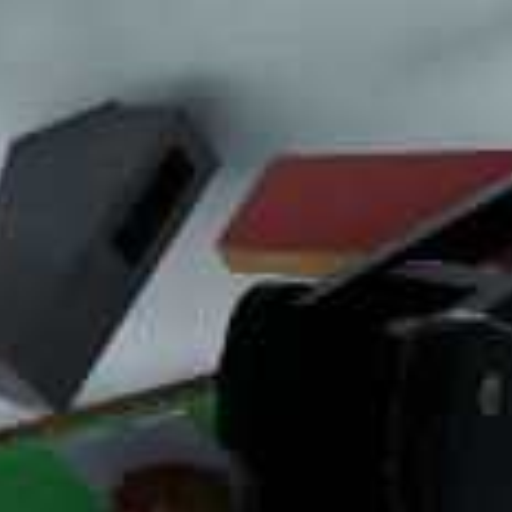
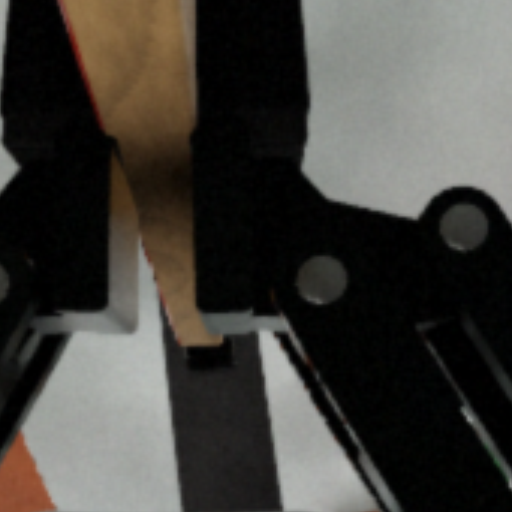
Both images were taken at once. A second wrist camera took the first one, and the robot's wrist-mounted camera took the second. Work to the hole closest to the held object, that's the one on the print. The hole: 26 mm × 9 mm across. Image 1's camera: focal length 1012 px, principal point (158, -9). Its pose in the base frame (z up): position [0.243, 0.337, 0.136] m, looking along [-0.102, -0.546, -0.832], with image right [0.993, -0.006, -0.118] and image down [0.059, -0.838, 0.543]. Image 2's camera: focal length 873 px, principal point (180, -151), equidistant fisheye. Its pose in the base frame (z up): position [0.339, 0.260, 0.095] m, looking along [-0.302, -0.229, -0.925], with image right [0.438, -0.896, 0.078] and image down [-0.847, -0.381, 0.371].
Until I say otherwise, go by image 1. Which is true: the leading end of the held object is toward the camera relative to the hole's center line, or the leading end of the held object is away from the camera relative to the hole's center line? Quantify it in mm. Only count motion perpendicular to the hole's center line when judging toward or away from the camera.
0 mm
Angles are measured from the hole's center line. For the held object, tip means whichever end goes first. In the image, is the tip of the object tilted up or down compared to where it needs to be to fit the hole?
down
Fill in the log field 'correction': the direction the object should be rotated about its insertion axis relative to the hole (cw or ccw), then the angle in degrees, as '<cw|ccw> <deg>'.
ccw 6
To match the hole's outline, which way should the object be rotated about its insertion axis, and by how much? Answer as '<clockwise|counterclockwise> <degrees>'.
counterclockwise 6
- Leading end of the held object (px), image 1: (251, 212)
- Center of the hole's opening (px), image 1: (154, 204)
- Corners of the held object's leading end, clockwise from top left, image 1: (271, 154), (287, 182), (228, 274), (210, 245)
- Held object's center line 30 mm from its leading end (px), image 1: (393, 215)
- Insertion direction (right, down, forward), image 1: [-0.69, 0.08, 0.72]
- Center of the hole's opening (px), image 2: (203, 303)
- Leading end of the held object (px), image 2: (200, 275)
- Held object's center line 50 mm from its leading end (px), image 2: (179, 159)
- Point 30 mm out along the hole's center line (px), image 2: (200, 271)
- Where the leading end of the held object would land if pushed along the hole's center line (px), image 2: (203, 302)
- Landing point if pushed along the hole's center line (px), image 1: (155, 203)
